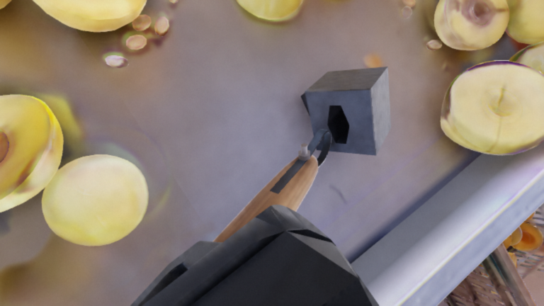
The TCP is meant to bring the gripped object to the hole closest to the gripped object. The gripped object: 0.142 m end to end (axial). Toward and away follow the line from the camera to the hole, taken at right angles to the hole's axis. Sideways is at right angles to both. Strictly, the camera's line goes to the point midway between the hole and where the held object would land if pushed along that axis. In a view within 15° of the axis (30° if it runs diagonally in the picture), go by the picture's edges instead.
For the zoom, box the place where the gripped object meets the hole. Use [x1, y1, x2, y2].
[230, 80, 380, 230]
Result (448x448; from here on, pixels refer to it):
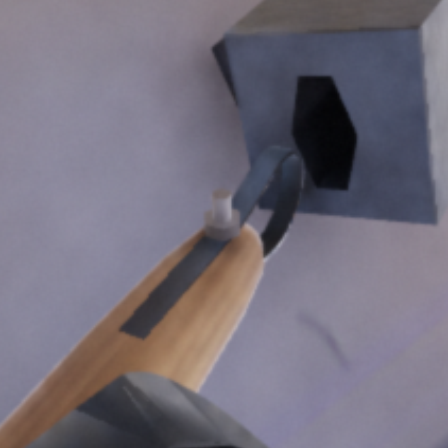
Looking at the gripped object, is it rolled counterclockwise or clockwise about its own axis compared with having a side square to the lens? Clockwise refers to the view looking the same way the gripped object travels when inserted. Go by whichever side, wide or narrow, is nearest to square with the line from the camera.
Counterclockwise
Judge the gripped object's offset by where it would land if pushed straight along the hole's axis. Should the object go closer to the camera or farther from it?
Closer
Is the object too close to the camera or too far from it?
Too far
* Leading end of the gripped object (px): (294, 171)
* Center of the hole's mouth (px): (323, 134)
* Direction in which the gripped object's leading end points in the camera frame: [0.52, -0.53, 0.66]
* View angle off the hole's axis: 36°
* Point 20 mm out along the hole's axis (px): (279, 190)
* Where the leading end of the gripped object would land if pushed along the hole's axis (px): (300, 163)
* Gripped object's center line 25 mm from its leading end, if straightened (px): (235, 244)
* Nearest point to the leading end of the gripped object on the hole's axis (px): (317, 142)
